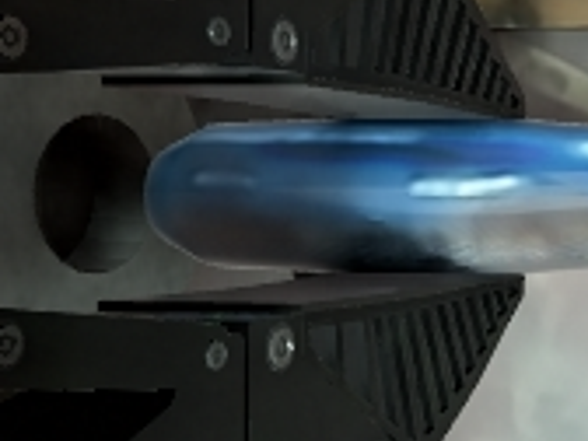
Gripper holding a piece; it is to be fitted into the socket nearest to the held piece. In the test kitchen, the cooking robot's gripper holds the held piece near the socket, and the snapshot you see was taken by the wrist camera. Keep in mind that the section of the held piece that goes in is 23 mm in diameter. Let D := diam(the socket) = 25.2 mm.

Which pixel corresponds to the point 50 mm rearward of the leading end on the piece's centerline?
[470, 199]
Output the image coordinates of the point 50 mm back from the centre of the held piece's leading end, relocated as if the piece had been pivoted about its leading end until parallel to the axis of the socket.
[464, 197]
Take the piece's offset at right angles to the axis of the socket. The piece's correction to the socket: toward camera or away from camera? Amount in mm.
Toward camera, 4.3 mm.
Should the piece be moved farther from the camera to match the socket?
No
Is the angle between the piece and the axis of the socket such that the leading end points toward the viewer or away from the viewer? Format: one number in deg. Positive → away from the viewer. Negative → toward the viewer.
-2
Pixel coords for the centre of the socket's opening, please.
[99, 193]
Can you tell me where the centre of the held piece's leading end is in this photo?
[169, 194]
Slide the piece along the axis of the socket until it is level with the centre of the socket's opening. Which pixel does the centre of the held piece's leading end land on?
[119, 193]
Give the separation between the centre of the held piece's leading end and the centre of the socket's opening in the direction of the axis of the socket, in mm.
8.8 mm
